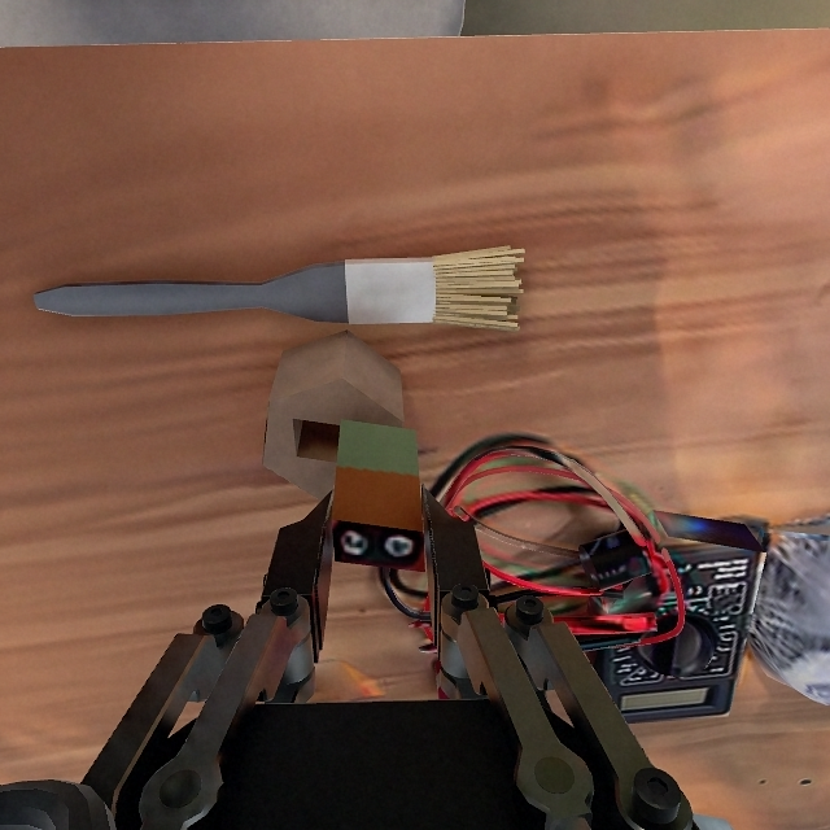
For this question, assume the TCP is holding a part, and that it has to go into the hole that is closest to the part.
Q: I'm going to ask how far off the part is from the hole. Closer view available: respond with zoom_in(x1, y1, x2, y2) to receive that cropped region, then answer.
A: zoom_in(220, 310, 520, 610)
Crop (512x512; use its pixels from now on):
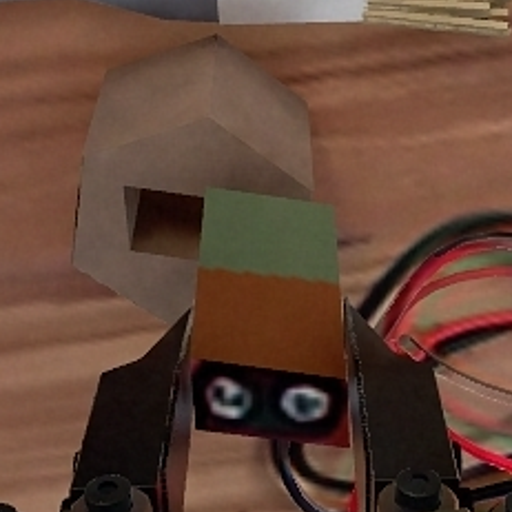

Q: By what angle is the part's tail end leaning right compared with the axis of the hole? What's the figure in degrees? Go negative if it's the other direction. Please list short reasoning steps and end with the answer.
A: Leading end at (273, 228)
30 mm back along its center line: (272, 331)
If it were straight, that would be at (274, 323)
The difference has a component of 1.5 px left
At about 5.65 px/mm, that's 1.5 / 5.65 = 0.3 mm
Its tail end leans asin(0.3 / 30) = 1° that way, so its leading end points right
Answer: -1

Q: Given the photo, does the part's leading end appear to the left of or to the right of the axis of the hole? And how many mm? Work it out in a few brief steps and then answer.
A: Leading end at (273, 228), hole at (190, 228)
Gap along the axis ≈ 12.8 mm
Pushed straight in, it lands at (273, 195)
Its miss has a component of 81.0 px right
Scale that way ≈ 4.74 px/mm
Offset = 81.0 / 4.74 = 17.1 mm
Answer: right, 17.1 mm

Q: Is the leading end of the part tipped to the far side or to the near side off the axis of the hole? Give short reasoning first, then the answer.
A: If it were straight, the part would be seen about 34° from end-on
It's seen about 37° from end-on
Its tail end leans 37 - 34 = 3° to the far side, so its leading end points to the near side
Answer: near side

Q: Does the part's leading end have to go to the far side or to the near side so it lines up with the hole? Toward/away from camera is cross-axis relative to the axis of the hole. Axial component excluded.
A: far side

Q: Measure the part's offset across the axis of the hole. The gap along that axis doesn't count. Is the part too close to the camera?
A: Yes.

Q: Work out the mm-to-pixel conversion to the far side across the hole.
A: 3.9

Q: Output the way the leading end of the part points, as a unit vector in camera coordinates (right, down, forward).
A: [-0.04, -0.57, 0.82]
